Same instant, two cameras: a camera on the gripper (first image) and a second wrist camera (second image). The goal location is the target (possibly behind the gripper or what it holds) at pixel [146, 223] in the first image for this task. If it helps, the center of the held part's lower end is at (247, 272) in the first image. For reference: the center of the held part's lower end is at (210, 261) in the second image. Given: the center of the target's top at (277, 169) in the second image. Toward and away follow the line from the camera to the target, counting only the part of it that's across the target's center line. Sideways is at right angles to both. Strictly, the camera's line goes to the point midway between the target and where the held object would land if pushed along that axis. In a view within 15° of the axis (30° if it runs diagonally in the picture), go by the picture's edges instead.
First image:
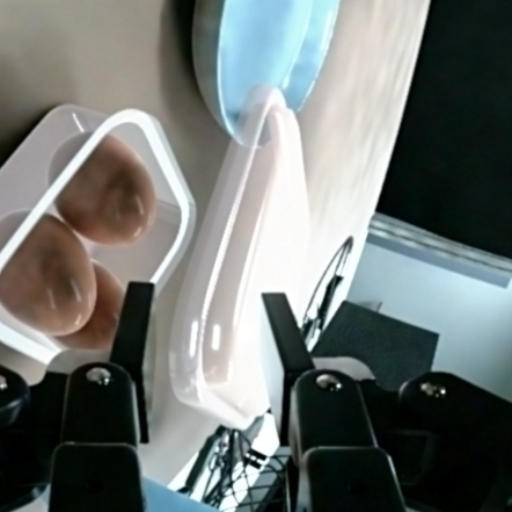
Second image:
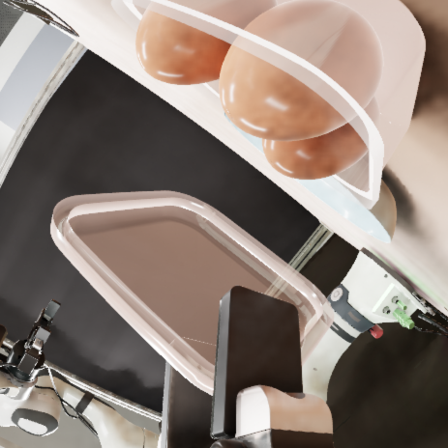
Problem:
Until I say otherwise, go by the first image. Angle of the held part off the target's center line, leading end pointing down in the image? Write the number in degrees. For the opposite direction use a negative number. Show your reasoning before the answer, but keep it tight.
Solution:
Leading end at (247, 272)
10 mm back along its center line: (276, 276)
If it were straight, that would be at (273, 284)
The difference has a component of 7.6 px up in the image
At about 2.99 px/mm, that's 7.6 / 2.99 = 2.5 mm
Its tail end leans asin(2.5 / 10) = 14° that way, so its leading end points down in the image
So: 14

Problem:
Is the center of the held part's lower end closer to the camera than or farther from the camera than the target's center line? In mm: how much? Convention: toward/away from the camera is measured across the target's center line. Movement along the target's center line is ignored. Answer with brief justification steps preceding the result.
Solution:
The first image: leading end at (247, 272), target at (146, 223)
The second image: leading end at (210, 261), target at (277, 169)
Let g be the gap along the axis, d the offset away from the first image's camera, and s the offset downward in the first image
s ≈ 0.2 mm
In the first image it looks 37.2 mm out along the axis: 0.87 g + 0.49 d = 37.2
In the second image it looks 1.6 mm across the axis (right is positive): -0.79 d - 0.61 s = 1.6
Solving: g = 44.0 mm, d = -2.2 mm
So: 2.2 mm closer

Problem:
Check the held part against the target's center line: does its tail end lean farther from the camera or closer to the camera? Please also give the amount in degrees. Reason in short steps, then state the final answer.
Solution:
If it were straight, the held part would be seen about 73° from end-on
It's seen about 76° from end-on
Its tail end leans 76 - 73 = 3° farther from the camera, so its leading end points closer to the camera
So: 3° farther

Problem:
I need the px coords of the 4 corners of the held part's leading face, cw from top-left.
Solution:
(260, 53), (289, 221), (238, 433), (150, 382)

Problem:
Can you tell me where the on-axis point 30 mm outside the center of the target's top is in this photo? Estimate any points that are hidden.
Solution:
(214, 256)

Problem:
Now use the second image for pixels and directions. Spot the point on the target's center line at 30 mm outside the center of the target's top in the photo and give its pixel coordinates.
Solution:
(229, 230)

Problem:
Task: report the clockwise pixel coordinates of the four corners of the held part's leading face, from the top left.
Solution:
(30, 199), (190, 189), (343, 307), (260, 423)

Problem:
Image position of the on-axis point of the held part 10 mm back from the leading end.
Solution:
(199, 280)

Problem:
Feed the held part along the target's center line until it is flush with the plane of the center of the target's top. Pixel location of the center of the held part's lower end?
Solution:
(280, 171)

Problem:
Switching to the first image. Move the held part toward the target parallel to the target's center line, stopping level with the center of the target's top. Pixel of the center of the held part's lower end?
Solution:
(143, 222)
